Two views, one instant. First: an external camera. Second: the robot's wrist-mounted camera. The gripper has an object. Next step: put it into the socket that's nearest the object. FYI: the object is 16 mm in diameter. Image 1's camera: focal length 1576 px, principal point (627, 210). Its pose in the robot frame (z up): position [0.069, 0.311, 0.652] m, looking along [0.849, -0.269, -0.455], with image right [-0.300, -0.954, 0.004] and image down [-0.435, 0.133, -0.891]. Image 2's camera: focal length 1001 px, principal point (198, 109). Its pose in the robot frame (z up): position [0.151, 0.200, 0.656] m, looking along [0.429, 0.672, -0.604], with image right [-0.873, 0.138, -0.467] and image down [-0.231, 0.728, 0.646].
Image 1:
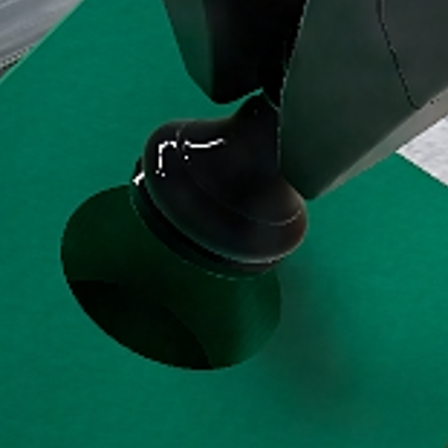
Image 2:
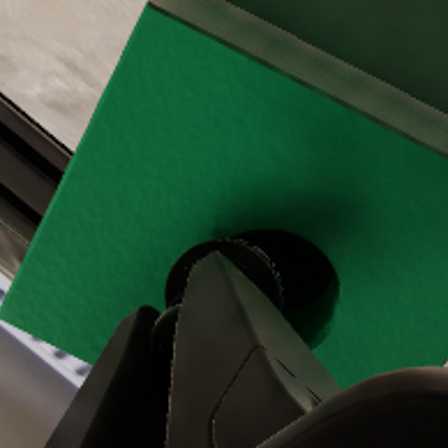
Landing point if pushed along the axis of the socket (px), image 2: (231, 284)
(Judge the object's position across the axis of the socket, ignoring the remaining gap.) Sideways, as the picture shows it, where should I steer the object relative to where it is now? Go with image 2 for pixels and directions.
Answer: Further right
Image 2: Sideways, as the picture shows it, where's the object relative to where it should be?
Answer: Too far left
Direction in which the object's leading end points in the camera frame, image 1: [-0.63, 0.69, 0.35]
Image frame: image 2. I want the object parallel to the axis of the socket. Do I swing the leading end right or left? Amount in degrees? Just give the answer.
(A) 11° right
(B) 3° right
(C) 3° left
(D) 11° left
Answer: D
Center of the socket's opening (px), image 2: (268, 296)
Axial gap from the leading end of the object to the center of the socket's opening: 1.9 mm
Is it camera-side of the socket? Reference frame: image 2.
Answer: Yes.
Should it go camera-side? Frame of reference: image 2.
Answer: No.
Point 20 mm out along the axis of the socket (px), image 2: (261, 372)
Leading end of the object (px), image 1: (201, 221)
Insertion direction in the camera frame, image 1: [-0.56, 0.61, 0.56]
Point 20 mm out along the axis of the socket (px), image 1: (274, 127)
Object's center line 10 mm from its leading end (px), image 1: (263, 142)
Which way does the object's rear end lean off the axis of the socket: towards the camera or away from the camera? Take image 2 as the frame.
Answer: Towards
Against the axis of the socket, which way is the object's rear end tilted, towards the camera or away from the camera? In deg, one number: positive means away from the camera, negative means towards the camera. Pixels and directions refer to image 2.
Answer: -8
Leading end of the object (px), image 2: (230, 290)
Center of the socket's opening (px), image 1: (175, 274)
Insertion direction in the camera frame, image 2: [0.11, -0.27, 0.96]
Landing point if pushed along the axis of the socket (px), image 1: (192, 234)
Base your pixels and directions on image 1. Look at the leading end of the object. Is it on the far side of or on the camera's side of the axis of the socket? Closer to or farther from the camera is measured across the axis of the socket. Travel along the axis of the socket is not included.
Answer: Far side
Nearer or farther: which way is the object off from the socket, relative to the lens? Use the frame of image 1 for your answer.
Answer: Farther
